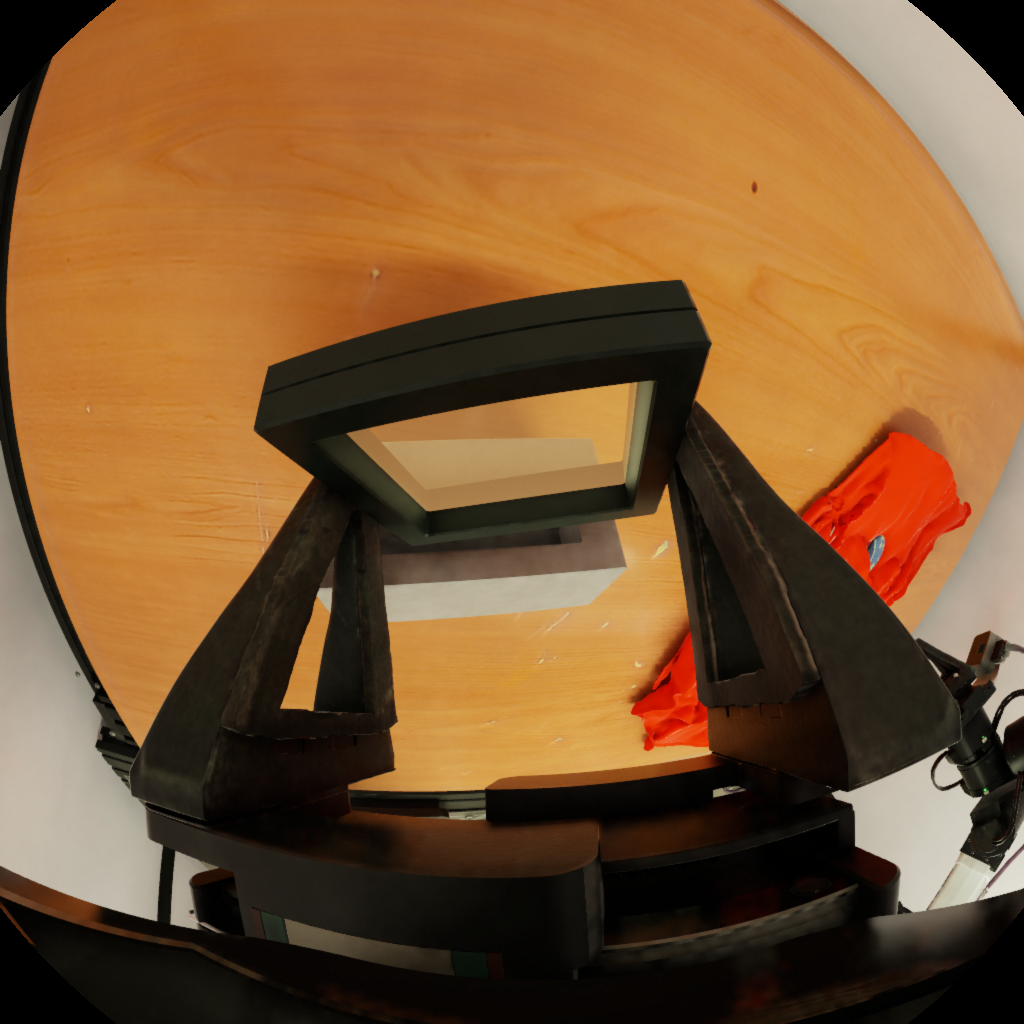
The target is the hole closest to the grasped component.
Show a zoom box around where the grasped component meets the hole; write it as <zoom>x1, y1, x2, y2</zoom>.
<zoom>230, 210, 790, 770</zoom>
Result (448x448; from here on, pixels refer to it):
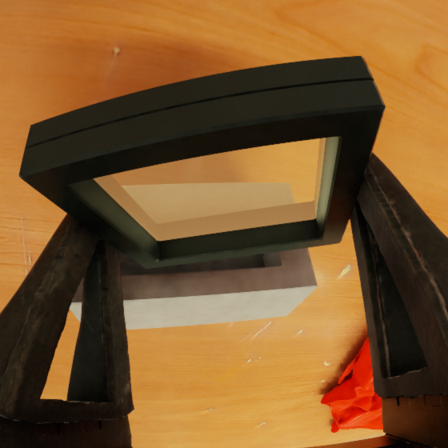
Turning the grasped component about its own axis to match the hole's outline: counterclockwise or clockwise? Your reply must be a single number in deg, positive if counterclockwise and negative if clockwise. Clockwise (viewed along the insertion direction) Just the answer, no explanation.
+4
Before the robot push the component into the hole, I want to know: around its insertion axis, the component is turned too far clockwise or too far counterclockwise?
Too far clockwise
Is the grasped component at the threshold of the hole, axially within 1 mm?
no
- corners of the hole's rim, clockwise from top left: [100, 241], [274, 233], [282, 266], [99, 276]
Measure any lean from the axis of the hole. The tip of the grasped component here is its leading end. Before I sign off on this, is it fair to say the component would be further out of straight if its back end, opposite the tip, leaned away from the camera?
No
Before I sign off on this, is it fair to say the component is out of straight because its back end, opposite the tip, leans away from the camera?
No
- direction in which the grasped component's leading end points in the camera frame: [0.18, 0.33, 0.93]
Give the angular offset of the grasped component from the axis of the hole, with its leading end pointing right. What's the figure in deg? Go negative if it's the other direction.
+17
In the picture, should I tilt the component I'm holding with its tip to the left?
Yes
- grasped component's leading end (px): [238, 238]
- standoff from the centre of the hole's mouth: 18.1 mm
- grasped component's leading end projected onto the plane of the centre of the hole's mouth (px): [229, 261]
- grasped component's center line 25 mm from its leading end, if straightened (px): [255, 197]
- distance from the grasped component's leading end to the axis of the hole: 15.0 mm
